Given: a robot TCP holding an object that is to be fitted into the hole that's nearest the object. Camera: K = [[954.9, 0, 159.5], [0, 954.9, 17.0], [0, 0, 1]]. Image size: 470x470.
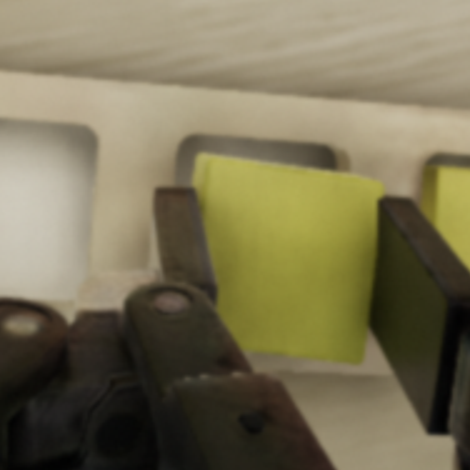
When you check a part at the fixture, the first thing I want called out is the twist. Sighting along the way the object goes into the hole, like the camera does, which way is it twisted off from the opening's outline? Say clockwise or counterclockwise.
clockwise

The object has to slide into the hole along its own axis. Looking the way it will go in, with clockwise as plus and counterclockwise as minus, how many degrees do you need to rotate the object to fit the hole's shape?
-3°

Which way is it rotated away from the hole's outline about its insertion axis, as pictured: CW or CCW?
CW

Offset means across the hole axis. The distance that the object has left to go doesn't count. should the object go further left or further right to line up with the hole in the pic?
further right

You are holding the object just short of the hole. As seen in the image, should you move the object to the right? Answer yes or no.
Yes

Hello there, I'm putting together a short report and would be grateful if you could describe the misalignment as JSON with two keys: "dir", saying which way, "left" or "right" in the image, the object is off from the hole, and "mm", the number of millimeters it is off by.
{"dir": "left", "mm": 2}

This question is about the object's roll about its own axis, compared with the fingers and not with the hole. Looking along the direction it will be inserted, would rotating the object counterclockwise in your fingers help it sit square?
Yes

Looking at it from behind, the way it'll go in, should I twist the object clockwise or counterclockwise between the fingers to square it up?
counterclockwise

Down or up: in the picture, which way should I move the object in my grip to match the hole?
up

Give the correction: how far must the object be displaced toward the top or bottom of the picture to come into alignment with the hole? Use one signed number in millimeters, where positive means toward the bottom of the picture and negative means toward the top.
-1 mm

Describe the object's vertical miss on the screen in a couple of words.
Too far down
